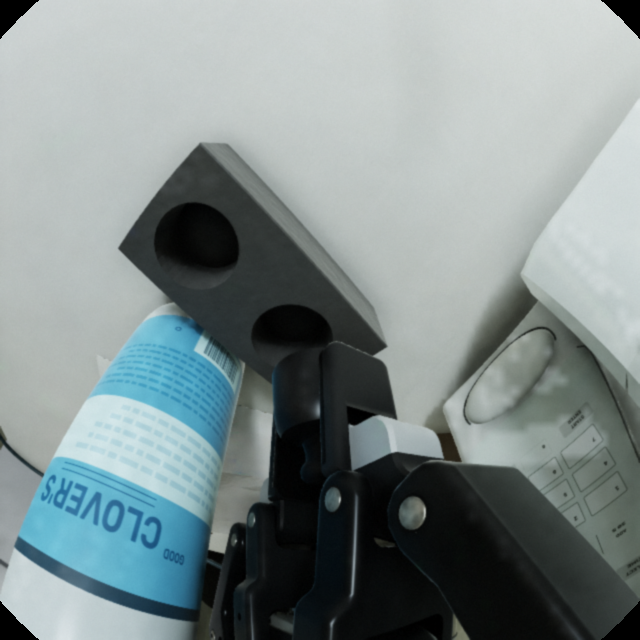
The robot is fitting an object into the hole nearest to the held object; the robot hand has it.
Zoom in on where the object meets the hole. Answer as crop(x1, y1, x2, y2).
crop(220, 220, 450, 450)
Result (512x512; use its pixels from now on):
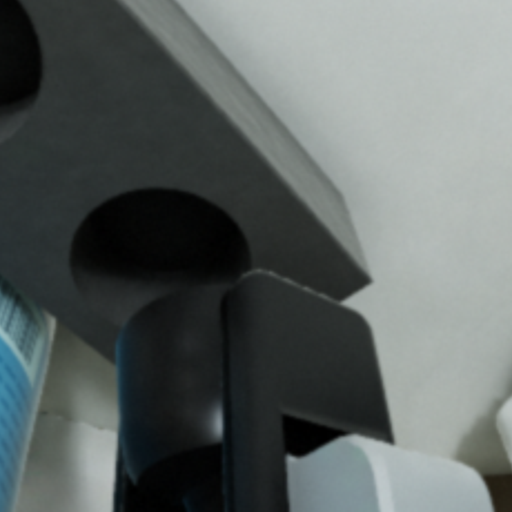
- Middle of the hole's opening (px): (159, 267)
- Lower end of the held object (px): (208, 336)
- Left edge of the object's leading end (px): (115, 342)
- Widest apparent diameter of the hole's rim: 182 px
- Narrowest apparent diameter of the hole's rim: 147 px
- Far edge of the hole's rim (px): (159, 335)
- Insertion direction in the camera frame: [-0.03, -0.54, 0.84]
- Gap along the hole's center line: 0.0217 m
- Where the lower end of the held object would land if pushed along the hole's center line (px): (207, 252)
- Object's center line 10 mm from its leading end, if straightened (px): (209, 385)

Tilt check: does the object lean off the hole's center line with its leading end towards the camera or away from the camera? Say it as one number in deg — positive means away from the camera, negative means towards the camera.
-15

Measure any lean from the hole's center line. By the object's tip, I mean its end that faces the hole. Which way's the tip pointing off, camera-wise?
Toward the camera.

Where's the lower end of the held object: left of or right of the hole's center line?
Right

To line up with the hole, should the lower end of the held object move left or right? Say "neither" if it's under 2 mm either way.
Left

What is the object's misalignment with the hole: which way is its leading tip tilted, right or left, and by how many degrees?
Left, 7 degrees

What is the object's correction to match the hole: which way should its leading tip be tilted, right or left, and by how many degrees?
Right, 7 degrees

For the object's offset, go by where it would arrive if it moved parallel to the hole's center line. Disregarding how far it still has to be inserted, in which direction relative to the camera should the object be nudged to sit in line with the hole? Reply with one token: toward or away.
away

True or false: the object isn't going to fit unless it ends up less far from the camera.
False
